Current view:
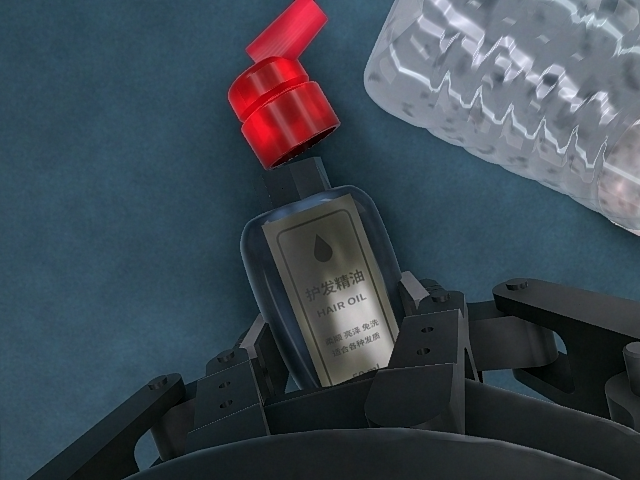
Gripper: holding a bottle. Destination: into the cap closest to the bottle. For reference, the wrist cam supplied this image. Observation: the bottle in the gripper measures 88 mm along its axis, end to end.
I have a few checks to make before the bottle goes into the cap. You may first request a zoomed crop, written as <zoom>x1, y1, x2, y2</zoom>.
<zoom>200, 50, 520, 370</zoom>
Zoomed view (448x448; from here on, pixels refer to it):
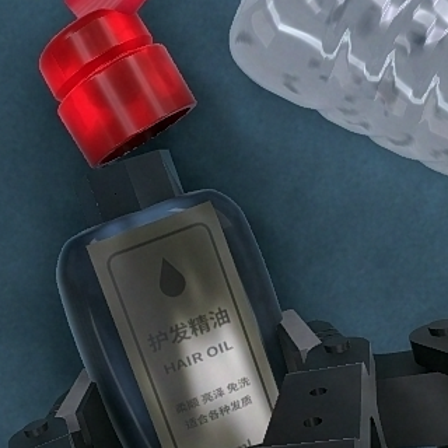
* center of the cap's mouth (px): x=144, y=136
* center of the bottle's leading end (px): x=120, y=166
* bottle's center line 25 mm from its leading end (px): x=154, y=257
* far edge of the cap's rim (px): x=145, y=141
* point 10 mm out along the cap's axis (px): x=164, y=170
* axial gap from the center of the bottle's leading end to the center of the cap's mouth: 3.2 mm
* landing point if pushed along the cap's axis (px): x=114, y=155
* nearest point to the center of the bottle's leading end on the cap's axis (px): x=151, y=147

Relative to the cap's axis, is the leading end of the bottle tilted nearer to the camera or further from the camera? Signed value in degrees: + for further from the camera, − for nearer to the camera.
1

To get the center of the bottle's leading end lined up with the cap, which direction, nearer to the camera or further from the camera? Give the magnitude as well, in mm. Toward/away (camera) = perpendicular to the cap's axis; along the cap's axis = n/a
Can't tell exactly from this view: somewhere between 3.0 mm nearer and 12.0 mm further. A closer look or another angle would help.

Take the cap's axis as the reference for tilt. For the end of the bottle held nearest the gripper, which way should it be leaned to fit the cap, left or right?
right

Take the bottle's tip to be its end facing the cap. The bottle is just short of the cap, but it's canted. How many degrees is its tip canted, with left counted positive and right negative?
-11°
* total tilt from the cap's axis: 11°
